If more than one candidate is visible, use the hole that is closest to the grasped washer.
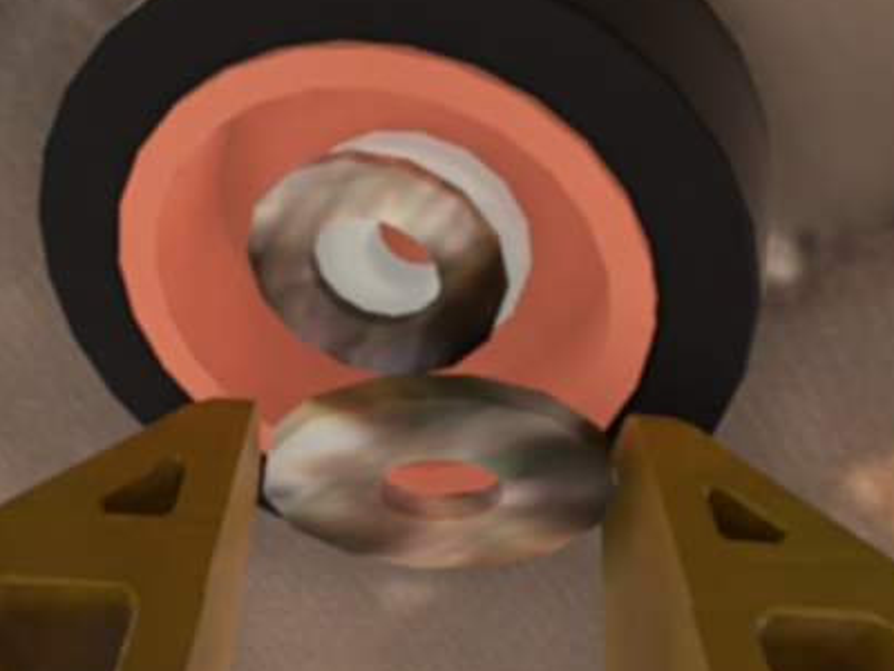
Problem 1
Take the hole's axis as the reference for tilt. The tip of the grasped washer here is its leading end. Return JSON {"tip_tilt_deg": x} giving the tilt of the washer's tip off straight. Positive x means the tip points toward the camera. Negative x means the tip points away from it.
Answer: {"tip_tilt_deg": 11.0}

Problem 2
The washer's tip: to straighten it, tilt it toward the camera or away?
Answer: Away, by 11.0°.

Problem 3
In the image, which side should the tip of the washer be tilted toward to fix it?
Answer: Right

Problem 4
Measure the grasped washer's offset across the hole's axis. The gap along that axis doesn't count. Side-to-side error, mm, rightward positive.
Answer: 11.7 mm

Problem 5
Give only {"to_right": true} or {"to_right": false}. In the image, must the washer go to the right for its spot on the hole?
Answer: {"to_right": false}

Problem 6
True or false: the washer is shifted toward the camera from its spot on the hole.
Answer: False

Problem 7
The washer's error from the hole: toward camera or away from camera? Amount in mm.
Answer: Away from camera, 4.3 mm.
